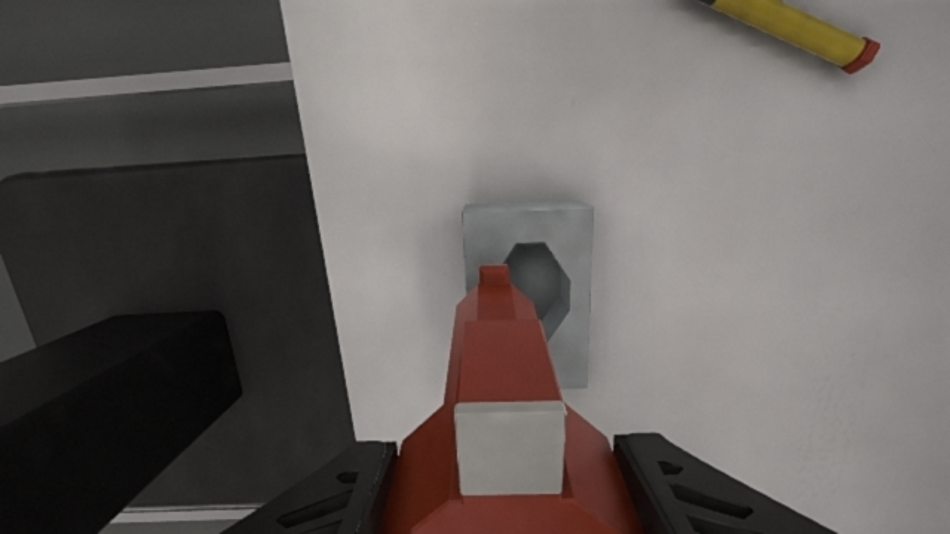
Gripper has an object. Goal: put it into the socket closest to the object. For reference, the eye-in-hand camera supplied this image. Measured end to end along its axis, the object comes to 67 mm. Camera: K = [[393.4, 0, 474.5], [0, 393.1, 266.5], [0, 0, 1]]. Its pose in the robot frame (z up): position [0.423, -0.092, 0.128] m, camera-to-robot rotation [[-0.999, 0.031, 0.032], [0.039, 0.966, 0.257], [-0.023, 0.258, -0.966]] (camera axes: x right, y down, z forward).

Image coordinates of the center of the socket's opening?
(530, 297)
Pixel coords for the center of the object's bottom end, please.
(494, 312)
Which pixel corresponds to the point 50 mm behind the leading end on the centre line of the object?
(504, 468)
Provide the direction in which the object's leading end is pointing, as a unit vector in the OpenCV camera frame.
[0.02, -0.37, 0.93]
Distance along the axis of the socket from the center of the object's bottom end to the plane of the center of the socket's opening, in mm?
8.3 mm
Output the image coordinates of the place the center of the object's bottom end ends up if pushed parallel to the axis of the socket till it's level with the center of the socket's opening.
(494, 302)
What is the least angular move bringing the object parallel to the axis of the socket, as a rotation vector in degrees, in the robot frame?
[7, 0, 0]
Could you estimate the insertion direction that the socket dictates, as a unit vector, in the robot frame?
[0.00, 0.00, -1.00]
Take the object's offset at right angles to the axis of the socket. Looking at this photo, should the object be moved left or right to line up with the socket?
It should be moved right.
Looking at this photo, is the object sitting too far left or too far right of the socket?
It's sitting too far left.
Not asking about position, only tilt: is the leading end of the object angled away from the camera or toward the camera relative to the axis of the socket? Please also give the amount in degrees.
Toward, 7°
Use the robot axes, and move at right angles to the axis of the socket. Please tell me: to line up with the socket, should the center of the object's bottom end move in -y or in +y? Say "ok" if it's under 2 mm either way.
ok
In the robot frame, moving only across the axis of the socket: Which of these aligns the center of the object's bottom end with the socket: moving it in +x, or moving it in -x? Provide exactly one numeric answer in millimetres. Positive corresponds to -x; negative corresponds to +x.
10.6
